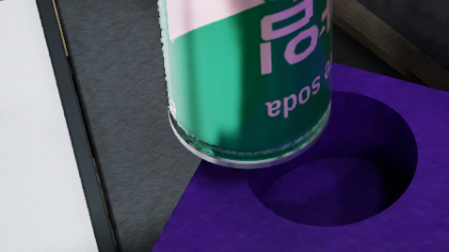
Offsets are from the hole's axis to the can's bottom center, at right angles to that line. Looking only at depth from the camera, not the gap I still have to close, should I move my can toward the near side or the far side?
Toward the near side.
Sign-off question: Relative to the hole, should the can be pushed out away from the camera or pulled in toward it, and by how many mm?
In toward the camera, 15.2 mm
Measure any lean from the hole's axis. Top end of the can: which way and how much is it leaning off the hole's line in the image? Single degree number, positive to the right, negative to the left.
4°
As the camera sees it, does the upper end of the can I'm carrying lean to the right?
Yes
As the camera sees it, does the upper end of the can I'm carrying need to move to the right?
No
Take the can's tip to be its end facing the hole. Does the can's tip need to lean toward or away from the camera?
It needs to lean away from the camera.
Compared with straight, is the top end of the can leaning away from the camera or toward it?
Away
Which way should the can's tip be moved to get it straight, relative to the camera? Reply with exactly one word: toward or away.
away
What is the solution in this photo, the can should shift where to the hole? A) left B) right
B
